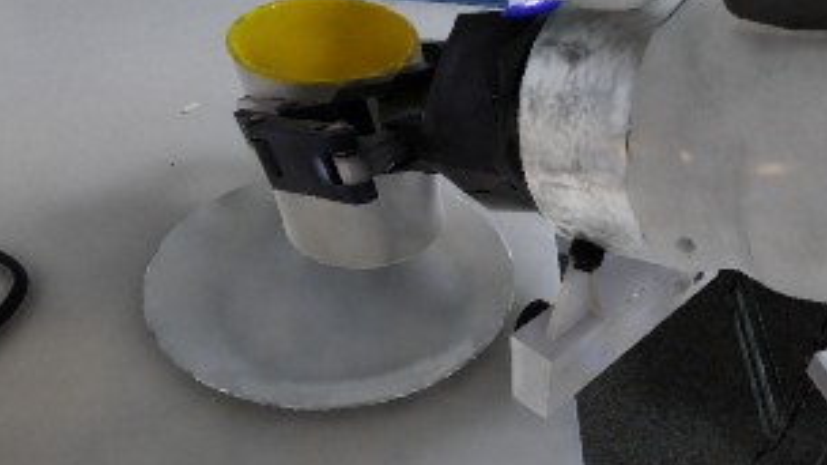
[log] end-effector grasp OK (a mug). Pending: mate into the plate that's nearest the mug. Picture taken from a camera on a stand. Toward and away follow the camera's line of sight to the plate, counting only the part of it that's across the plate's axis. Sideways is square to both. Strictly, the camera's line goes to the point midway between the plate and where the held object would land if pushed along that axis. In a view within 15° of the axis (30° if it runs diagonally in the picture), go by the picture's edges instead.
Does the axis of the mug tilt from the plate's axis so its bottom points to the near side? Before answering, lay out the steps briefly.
If it were straight, the mug would be seen about 53° from end-on
It's seen about 55° from end-on
Its top leans 55 - 53 = 2° to the far side, so its bottom points to the near side
Answer: yes
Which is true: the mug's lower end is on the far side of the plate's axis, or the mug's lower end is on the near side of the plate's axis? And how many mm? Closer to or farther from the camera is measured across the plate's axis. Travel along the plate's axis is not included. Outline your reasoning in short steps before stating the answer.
Bottom at (366, 221), plate at (339, 273)
Gap along the axis ≈ 16.2 mm
Pushed straight in, it lands at (371, 245)
Its miss has a component of 24.5 px to the far side
Scale that way ≈ 1.23 px/mm
Offset = 24.5 / 1.23 = 19.9 mm
Answer: far side, 19.9 mm
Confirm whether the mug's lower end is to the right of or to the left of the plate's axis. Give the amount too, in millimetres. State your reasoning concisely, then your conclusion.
Bottom at (366, 221), plate at (339, 273)
Gap along the axis ≈ 16.2 mm
Pushed straight in, it lands at (371, 245)
Its miss has a component of 38.5 px right
Scale that way ≈ 1.92 px/mm
Offset = 38.5 / 1.92 = 20.1 mm
Answer: right, 20.1 mm
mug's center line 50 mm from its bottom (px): (347, 134)
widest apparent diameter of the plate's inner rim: 362 px
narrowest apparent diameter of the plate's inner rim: 231 px
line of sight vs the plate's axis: 50 degrees
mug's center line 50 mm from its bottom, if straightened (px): (349, 136)
